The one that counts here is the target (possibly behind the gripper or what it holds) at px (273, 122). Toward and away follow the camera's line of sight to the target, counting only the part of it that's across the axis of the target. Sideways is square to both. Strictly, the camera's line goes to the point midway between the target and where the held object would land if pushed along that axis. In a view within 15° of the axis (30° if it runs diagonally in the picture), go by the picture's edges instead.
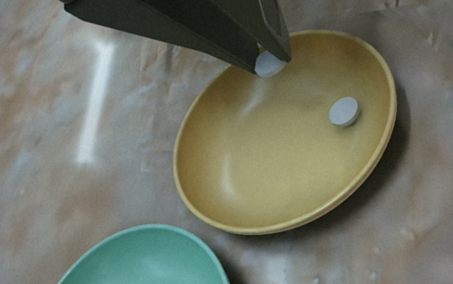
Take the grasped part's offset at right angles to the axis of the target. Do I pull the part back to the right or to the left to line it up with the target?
left
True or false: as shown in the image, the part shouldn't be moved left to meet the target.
False
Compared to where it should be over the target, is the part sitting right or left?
right
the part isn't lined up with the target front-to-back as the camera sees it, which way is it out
back, away from the camera
